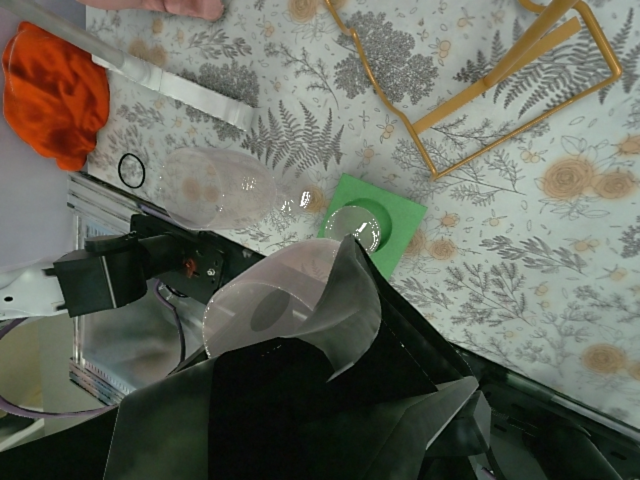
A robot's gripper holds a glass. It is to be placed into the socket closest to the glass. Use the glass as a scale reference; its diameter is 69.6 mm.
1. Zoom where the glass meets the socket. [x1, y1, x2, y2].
[280, 170, 530, 420]
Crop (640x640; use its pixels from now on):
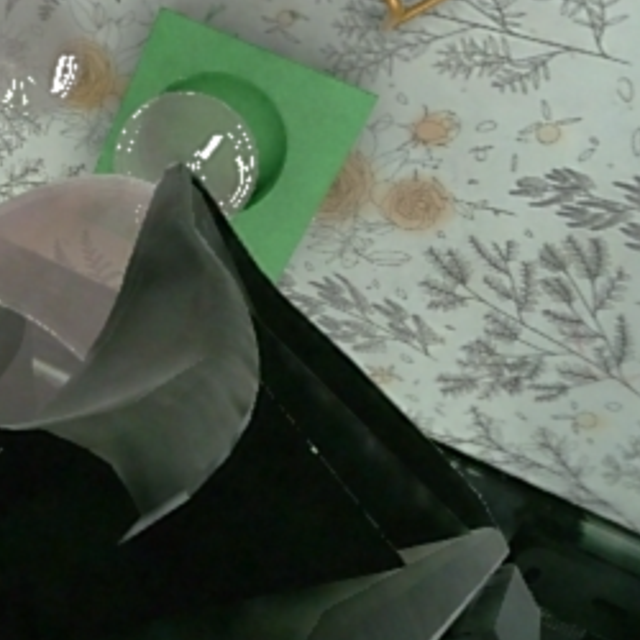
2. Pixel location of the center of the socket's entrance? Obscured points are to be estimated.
(209, 146)
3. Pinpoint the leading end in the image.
(184, 163)
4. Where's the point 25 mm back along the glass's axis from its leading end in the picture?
(175, 174)
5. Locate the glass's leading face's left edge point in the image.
(114, 159)
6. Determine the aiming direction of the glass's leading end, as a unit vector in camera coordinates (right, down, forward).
[0.28, -0.22, 0.94]
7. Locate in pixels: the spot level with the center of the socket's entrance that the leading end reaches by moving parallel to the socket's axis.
(184, 162)
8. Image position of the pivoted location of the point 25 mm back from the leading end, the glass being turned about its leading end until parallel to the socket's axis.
(176, 173)
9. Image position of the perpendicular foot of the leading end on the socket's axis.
(209, 147)
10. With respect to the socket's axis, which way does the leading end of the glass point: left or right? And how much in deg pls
0°
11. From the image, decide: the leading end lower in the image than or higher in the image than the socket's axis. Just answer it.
lower
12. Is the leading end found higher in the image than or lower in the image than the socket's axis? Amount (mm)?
lower, 8.4 mm
